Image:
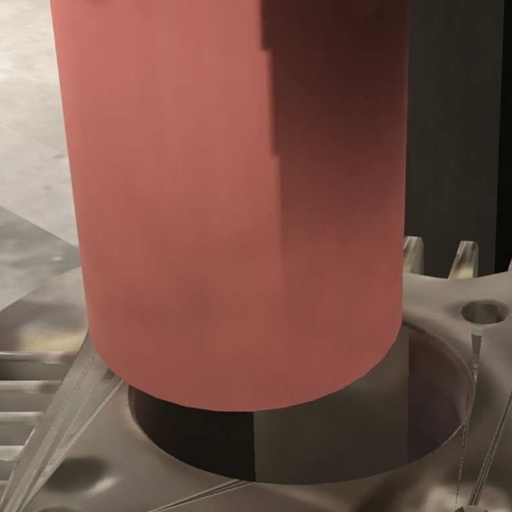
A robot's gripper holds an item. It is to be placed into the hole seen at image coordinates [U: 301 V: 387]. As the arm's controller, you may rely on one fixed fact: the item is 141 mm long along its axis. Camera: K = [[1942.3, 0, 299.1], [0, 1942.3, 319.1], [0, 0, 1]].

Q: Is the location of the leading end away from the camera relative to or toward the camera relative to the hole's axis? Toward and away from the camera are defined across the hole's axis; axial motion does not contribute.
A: away
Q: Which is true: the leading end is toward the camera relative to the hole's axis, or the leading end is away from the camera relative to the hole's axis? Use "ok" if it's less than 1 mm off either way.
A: away
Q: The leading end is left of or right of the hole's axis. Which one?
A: left
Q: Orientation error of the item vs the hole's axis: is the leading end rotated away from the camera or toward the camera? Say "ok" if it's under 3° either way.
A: away
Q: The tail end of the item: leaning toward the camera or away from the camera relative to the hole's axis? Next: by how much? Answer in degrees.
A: 8.3° toward
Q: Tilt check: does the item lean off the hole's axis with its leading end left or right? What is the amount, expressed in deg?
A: 0.4° right
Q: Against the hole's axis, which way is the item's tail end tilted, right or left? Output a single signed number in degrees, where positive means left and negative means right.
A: +0.4
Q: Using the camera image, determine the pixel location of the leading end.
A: [245, 309]
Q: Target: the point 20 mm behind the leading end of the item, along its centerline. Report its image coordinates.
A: [240, 196]
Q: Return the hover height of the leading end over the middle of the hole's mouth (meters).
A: 0.0045
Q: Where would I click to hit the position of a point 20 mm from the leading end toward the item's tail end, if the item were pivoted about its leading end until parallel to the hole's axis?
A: [240, 186]
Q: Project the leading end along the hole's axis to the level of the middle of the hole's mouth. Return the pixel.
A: [246, 336]
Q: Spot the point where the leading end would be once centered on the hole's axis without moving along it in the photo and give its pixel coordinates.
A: [300, 359]
